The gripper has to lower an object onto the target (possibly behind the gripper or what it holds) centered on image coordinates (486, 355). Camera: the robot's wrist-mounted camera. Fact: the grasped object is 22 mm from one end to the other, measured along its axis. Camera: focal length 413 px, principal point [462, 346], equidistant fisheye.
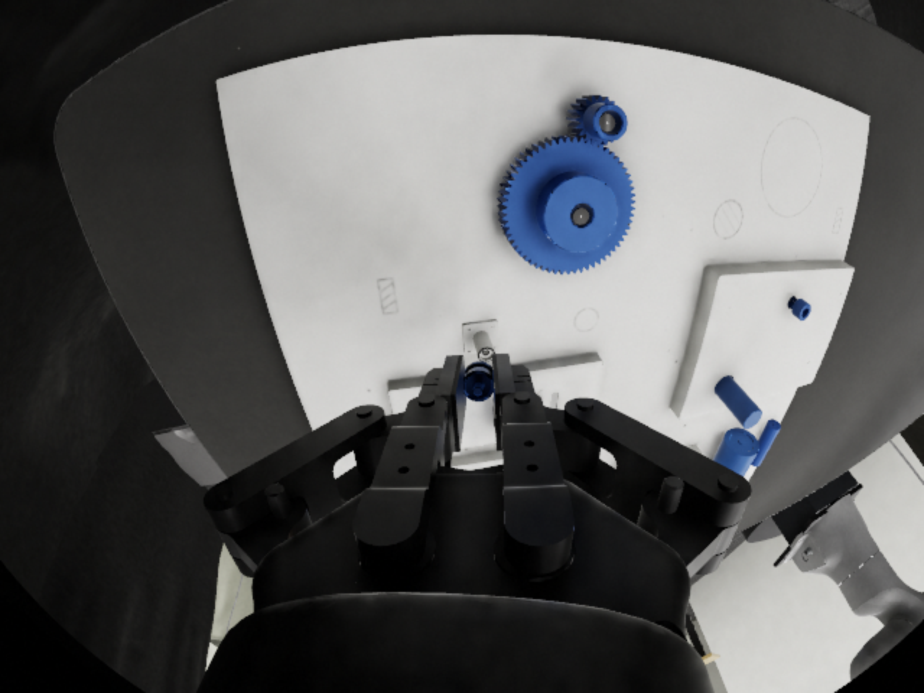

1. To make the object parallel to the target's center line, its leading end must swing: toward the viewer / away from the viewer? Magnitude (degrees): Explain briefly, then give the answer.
Leading end at [479, 376]
20 mm back along its center line: [477, 390]
If it were straight, that would be at [488, 408]
The difference has a component of 16.7 px toward the viewer
At about 1.99 px/mm, that's 16.7 / 1.99 = 8.4 mm
Its back end leans asin(8.4 / 20) = 25° that way, so its leading end points away from the viewer
=> 25 deg toward
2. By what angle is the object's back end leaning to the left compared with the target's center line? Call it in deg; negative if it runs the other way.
5
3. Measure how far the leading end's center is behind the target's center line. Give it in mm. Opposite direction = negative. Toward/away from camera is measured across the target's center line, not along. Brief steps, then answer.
Leading end at [479, 376], target at [486, 355]
Gap along the axis ≈ 21.1 mm
Pushed straight on, it lands at [471, 349]
Its miss has a component of 10.0 px toward the viewer
Scale that way ≈ 1.77 px/mm
Offset = 10.0 / 1.77 = 5.6 mm
=> -5.6
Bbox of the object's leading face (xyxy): [463, 360, 495, 392]
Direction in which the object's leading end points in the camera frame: [0.07, -0.18, 0.98]
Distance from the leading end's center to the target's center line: 8.0 mm
